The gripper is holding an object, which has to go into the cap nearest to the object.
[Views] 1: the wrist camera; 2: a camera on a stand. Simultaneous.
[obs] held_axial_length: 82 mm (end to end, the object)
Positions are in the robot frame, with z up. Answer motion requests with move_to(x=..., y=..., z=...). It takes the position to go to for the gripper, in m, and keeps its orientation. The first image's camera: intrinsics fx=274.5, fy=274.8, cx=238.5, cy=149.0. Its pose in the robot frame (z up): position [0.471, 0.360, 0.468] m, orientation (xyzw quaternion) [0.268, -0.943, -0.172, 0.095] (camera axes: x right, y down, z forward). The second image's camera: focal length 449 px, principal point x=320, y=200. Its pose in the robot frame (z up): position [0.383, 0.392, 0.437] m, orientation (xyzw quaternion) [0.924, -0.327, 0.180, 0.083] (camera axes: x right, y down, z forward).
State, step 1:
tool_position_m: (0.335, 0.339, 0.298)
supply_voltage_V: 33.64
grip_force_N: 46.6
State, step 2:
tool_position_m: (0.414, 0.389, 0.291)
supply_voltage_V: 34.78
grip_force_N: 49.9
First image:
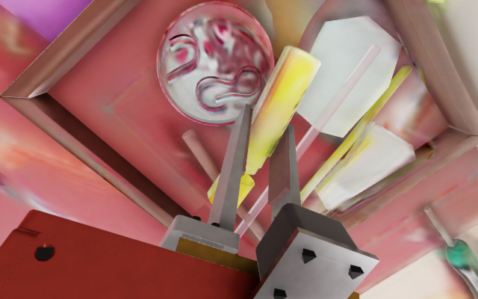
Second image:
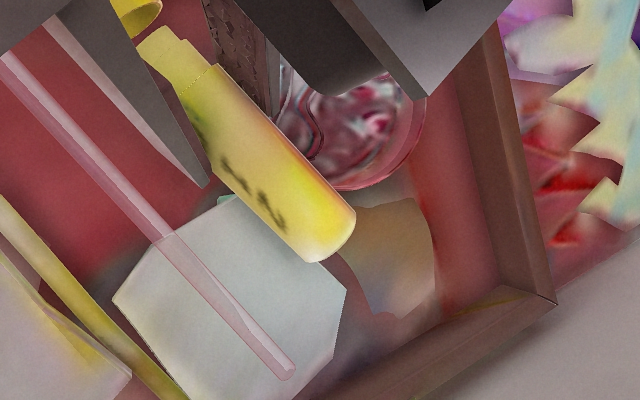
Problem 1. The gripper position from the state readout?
(0.414, 0.389, 0.291)
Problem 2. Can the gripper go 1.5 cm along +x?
move_to(x=0.429, y=0.389, z=0.291)
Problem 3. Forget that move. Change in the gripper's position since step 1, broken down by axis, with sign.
(0.079, 0.050, -0.007)
